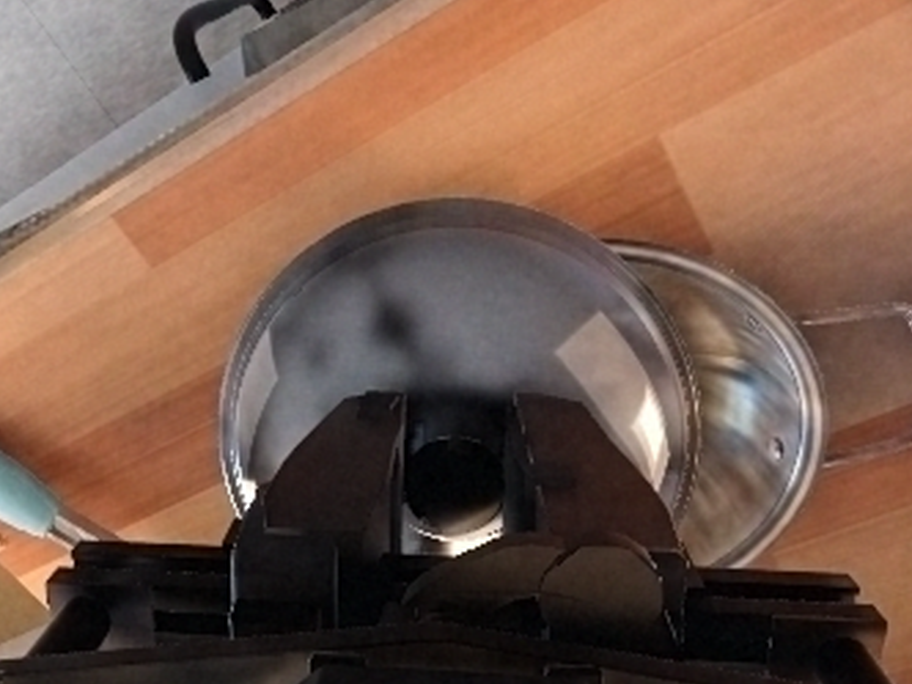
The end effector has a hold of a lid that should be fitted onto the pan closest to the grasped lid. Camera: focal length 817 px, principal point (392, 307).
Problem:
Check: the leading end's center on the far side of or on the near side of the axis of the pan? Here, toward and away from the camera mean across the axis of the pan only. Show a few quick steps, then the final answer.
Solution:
Leading end at (454, 437), pan at (584, 454)
Gap along the axis ≈ 13.7 mm
Pushed straight on, it lands at (456, 397)
Its miss has a component of 65.0 px to the near side
Scale that way ≈ 3.98 px/mm
Offset = 65.0 / 3.98 = 16.3 mm
So: Near side

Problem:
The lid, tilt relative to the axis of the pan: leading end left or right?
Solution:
Left

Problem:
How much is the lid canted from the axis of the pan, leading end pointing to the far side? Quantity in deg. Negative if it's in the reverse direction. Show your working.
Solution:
If it were straight, the lid would be seen about 36° from end-on
It's seen about 20° from end-on
Its back end leans 36 - 20 = 16° to the near side, so its leading end points to the far side
So: +16

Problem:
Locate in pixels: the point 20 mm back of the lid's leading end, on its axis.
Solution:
(454, 478)

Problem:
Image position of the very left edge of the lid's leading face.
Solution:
(223, 455)

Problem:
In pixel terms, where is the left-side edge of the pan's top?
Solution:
(356, 467)

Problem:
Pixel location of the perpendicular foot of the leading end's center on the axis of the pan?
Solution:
(592, 497)

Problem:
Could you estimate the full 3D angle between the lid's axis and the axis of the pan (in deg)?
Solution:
16°
